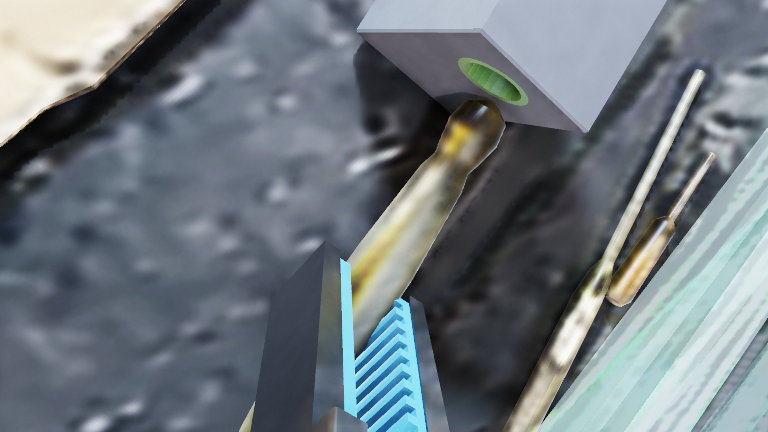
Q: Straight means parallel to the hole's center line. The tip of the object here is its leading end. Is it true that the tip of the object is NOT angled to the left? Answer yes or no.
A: yes
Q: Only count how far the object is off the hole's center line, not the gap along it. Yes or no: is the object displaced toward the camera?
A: No
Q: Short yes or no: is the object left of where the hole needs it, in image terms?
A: No
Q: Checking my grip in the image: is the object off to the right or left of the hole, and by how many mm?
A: Right, 2.2 mm
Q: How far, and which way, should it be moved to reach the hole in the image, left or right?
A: 2.2 mm left
